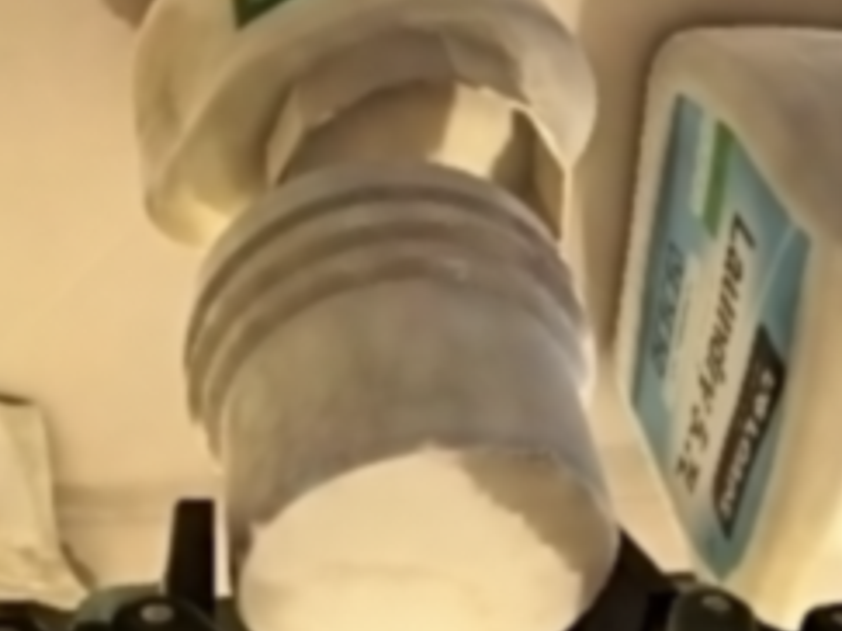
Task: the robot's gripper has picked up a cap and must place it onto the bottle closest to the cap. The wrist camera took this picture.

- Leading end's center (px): (382, 325)
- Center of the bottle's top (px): (423, 218)
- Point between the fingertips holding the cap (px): (386, 541)
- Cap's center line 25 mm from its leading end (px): (398, 411)
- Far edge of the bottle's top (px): (449, 336)
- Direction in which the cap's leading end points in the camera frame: [0.01, -0.70, 0.72]
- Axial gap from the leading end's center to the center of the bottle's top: 26 mm
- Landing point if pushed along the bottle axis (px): (368, 252)
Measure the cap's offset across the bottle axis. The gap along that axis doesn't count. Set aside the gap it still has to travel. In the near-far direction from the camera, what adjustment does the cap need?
Move it nearer the camera.
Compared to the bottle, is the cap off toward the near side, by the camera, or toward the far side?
Toward the far side, 5 mm.
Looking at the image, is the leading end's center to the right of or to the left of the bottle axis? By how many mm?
13 mm left
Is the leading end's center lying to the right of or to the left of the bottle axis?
Left
